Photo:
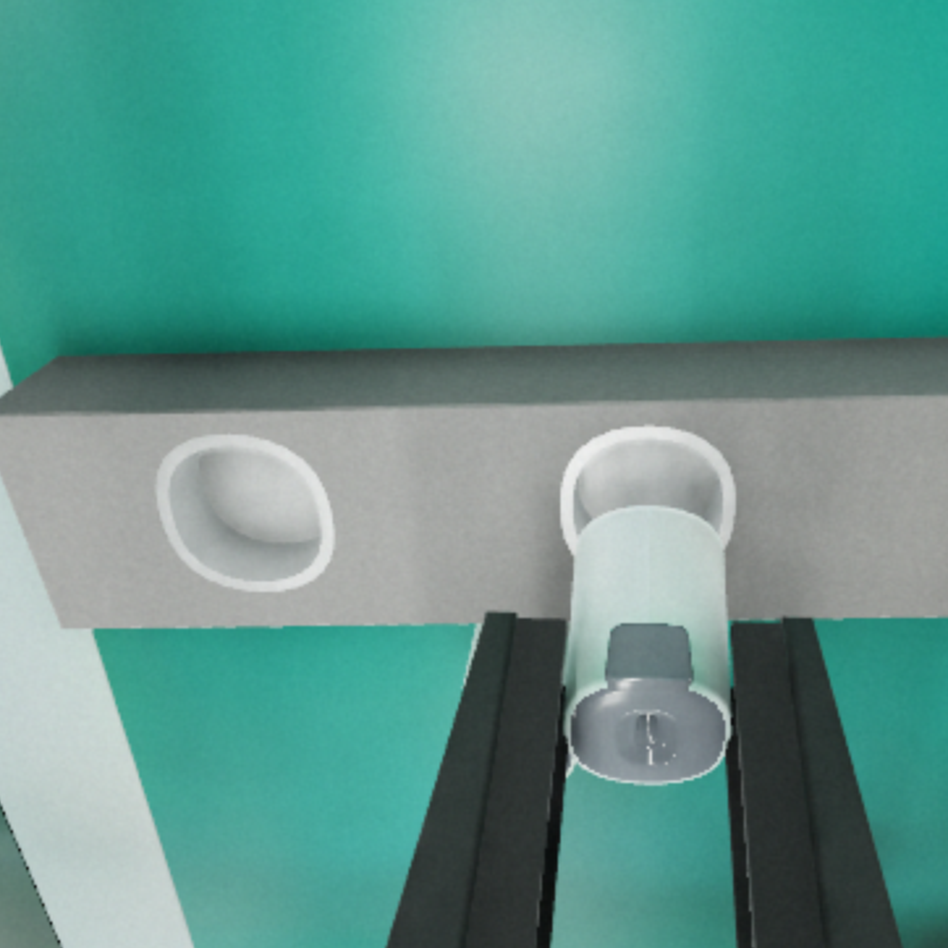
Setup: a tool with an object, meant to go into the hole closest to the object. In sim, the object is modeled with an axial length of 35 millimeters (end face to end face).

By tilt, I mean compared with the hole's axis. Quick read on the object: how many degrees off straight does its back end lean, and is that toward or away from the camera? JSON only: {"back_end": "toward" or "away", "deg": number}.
{"back_end": "away", "deg": 11}
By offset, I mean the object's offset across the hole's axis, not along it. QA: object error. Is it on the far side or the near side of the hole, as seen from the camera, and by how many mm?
Far side, 4.9 mm
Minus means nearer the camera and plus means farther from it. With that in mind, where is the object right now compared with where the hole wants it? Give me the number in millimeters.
+4.9 mm
